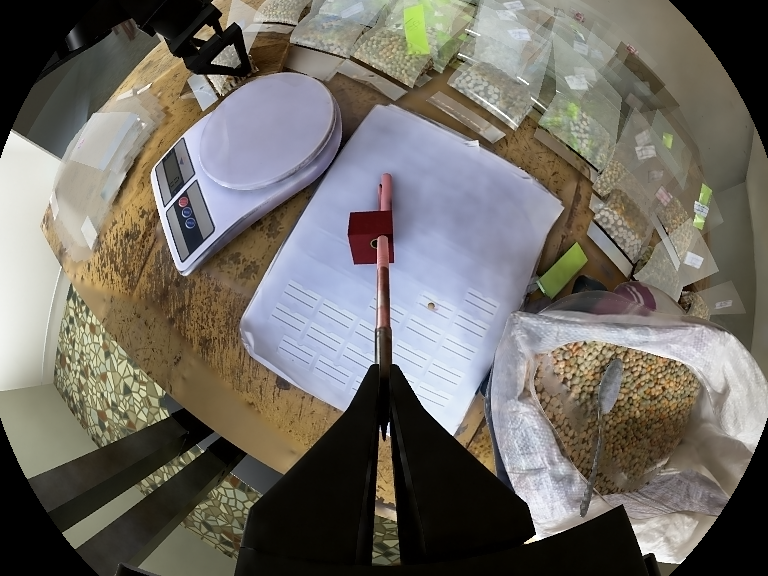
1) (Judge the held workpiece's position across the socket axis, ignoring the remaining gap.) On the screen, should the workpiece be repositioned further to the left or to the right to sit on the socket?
It should be repositioned further to the left.

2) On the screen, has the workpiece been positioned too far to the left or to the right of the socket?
It has been positioned too far to the right.

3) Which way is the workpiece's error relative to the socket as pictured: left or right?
Right

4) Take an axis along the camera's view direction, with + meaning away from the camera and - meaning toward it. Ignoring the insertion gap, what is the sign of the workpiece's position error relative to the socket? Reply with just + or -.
-

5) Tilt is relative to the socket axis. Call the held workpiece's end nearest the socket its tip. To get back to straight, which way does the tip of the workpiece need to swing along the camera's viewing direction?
Toward the camera
